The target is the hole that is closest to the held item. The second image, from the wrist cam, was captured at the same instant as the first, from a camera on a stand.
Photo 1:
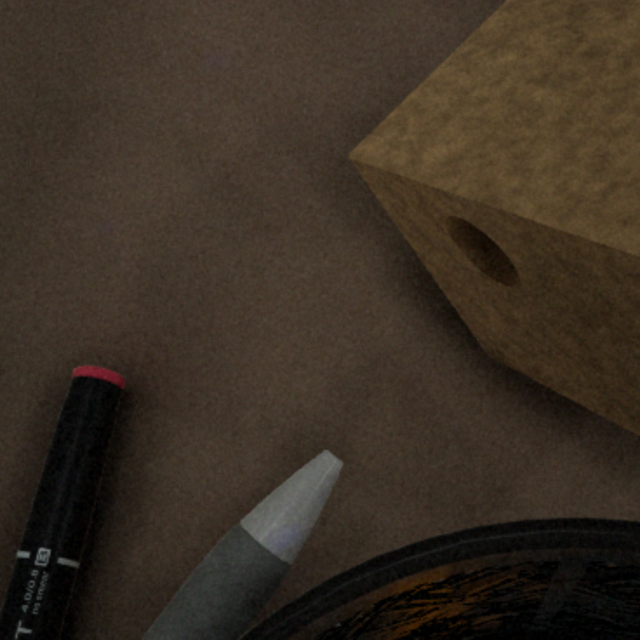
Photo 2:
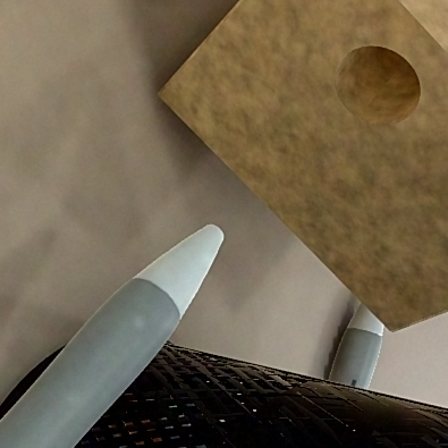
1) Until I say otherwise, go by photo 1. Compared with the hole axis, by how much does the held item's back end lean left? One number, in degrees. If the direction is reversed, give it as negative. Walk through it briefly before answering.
Leading end at [335, 456]
20 mm back along its center line: [245, 568]
If it were straight, that would be at [236, 561]
The difference has a component of 11.0 px right
At about 7.13 px/mm, that's 11.0 / 7.13 = 1.5 mm
Its back end leans asin(1.5 / 20) = 4° that way, so its leading end points left
So: -4

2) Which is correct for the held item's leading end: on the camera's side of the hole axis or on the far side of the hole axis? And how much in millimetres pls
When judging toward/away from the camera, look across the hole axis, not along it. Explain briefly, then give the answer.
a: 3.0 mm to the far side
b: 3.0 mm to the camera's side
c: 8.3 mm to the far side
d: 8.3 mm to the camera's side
Photo 1: leading end at [335, 456], hole at [482, 252]
Photo 2: leading end at [215, 231], hole at [376, 86]
Let g be the gap along the axis, d the offset away from photo 1's camera, and s the offset to the right in photo 1
s ≈ 4.7 mm
In photo 1 it looks 35.9 mm out along the axis: 0.95 g + 0.31 d - 0.01 s = 35.9
In photo 2 it looks -5.2 mm across the axis (right is positive): -0.89 d + 0.46 s = -5.2
Solving: g = 35.1 mm, d = 8.3 mm
So: c

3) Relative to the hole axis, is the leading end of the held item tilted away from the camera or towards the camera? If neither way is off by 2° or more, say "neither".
towards

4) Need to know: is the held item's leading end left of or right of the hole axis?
right
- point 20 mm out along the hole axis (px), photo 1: [388, 351]
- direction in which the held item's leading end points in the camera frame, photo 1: [0.62, -0.76, 0.16]
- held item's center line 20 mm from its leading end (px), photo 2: [136, 321]
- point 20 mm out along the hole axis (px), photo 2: [314, 162]
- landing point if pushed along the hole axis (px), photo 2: [326, 99]
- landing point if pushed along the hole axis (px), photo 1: [493, 286]
